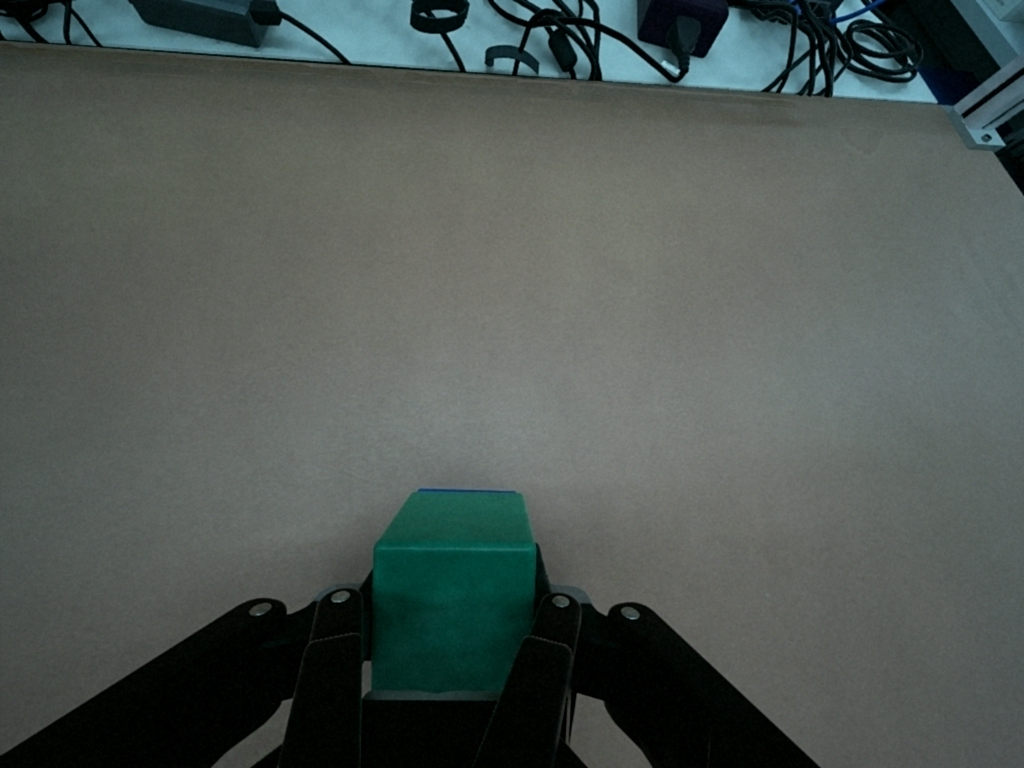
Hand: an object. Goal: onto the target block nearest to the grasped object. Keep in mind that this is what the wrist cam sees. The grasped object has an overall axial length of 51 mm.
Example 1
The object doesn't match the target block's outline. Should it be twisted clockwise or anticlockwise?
clockwise

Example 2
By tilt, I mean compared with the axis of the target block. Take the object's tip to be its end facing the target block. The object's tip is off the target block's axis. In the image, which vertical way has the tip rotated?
Up

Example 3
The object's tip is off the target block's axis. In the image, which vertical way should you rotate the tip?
Down

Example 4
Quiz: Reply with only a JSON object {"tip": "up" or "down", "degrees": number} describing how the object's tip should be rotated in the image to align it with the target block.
{"tip": "down", "degrees": 19}

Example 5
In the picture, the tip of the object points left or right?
right
